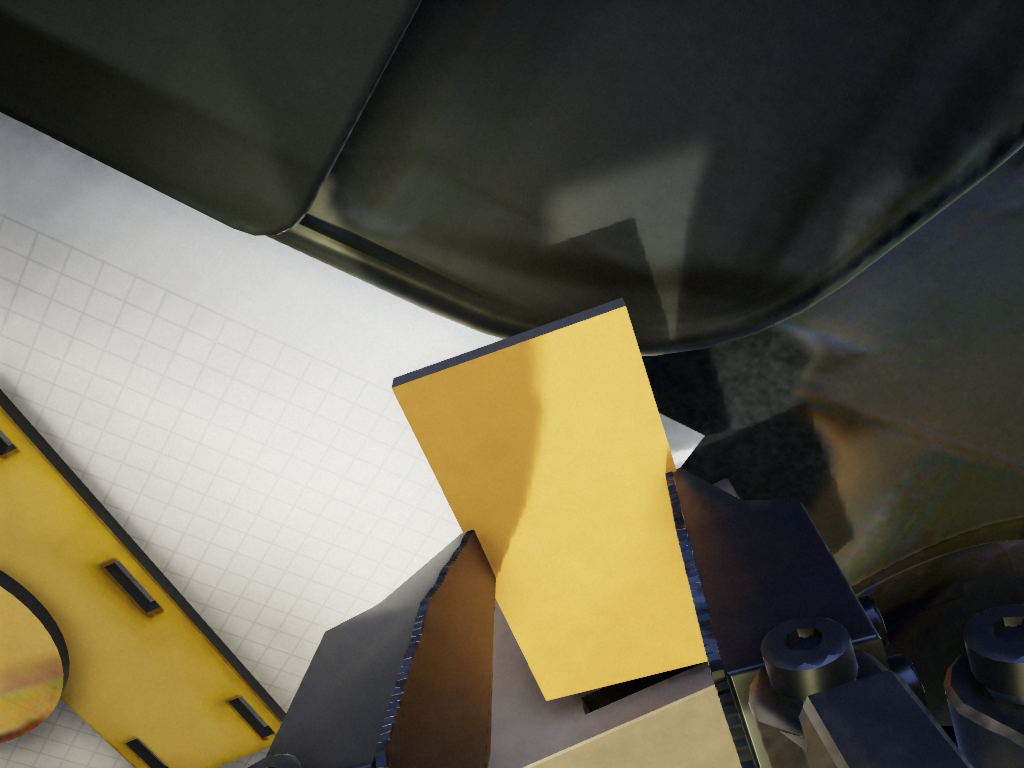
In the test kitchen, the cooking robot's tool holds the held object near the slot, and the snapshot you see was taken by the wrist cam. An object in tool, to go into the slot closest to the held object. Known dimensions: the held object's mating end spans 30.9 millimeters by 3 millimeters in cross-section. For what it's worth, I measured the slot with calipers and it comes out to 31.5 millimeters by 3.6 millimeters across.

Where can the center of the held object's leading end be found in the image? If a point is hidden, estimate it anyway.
[638, 674]
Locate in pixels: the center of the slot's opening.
[670, 667]
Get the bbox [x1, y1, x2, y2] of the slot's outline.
[580, 620, 763, 714]
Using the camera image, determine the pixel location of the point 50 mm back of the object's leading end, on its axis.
[538, 415]
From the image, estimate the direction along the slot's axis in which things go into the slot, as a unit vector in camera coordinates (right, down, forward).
[0.43, 0.77, 0.48]
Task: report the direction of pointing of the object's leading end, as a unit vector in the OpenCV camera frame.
[0.33, 0.84, 0.43]
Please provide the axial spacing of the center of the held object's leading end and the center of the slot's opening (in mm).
4 mm
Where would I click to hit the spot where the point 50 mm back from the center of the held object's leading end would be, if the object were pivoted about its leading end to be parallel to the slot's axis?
[501, 444]
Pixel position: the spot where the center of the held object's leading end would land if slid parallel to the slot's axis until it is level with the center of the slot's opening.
[647, 688]
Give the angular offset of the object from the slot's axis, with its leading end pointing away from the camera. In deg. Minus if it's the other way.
-3
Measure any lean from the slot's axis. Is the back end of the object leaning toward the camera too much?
No
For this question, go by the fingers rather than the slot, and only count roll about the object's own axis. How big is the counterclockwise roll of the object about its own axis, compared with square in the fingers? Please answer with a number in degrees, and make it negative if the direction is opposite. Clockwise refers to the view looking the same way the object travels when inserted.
2
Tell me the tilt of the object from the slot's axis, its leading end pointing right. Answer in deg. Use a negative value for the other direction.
-7
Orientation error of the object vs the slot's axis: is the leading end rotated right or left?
left
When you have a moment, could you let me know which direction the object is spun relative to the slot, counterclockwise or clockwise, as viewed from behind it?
Clockwise
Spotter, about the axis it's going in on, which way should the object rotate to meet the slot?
Counterclockwise
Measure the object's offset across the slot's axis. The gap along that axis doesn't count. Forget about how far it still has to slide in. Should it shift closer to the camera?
No
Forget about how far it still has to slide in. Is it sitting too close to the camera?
Yes
